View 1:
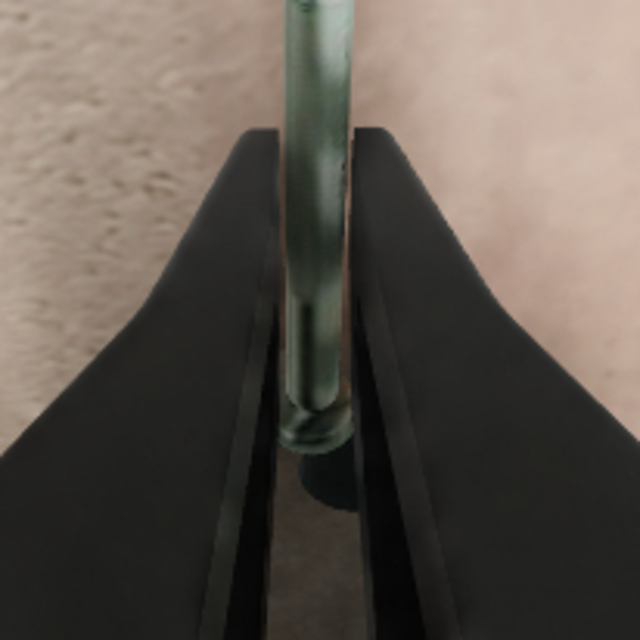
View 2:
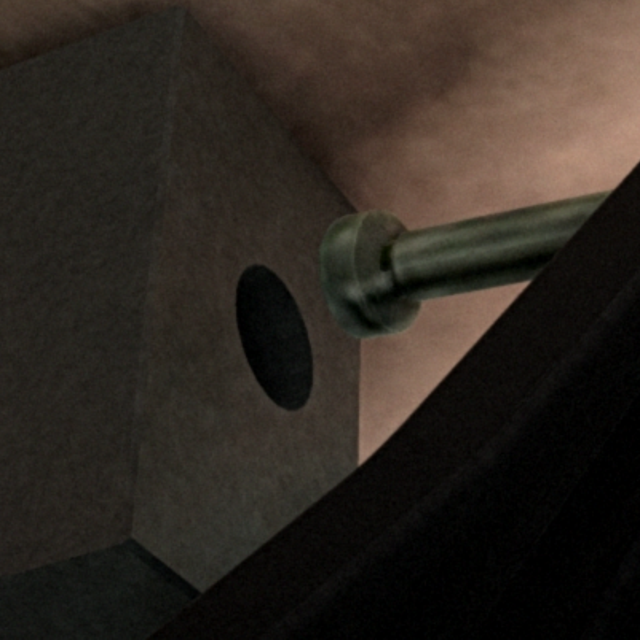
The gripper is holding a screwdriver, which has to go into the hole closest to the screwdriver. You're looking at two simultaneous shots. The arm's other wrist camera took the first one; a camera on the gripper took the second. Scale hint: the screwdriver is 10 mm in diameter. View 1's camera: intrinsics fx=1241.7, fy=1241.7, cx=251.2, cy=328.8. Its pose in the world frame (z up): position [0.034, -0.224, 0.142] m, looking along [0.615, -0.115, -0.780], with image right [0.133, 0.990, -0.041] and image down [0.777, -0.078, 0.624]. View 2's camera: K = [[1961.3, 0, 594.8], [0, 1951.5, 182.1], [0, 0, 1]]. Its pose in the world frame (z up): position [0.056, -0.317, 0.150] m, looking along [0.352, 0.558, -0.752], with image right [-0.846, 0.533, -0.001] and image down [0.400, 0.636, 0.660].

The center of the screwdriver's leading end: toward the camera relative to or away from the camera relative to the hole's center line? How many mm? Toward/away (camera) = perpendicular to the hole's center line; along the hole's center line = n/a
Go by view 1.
2.4 mm toward
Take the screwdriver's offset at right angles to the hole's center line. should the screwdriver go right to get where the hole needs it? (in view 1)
yes
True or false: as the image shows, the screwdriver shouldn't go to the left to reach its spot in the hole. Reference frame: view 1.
True
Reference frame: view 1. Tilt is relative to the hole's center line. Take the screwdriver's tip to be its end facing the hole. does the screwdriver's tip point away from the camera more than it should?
yes
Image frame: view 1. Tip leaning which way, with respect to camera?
Away from the camera.
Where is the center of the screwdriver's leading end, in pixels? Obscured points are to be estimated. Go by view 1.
[311, 421]
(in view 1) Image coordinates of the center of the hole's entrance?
[351, 472]
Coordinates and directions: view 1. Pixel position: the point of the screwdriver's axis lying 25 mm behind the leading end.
[314, 276]
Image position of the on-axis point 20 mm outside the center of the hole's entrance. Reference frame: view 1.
[364, 345]
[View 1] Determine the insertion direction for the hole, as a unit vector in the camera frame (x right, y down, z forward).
[-0.02, 0.78, 0.63]
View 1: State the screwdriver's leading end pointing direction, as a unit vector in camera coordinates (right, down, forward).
[0.03, 0.64, 0.77]
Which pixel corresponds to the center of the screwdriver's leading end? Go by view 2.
[347, 278]
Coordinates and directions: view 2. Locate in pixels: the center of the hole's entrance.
[275, 337]
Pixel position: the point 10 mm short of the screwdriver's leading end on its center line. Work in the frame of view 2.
[453, 258]
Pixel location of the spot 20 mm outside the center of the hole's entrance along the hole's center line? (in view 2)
[490, 270]
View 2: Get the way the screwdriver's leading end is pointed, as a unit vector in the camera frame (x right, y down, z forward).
[-0.88, 0.18, 0.43]
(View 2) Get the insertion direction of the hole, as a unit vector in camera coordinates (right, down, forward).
[-0.92, 0.30, 0.26]
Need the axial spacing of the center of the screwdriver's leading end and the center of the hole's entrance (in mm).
9.9
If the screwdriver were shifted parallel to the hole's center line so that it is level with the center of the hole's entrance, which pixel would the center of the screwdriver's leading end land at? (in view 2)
[240, 313]
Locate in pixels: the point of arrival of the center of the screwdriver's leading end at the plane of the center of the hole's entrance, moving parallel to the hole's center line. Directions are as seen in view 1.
[307, 482]
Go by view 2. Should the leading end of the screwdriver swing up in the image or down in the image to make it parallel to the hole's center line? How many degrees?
6° down
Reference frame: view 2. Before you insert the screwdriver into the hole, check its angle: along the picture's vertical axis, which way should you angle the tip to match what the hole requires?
Down
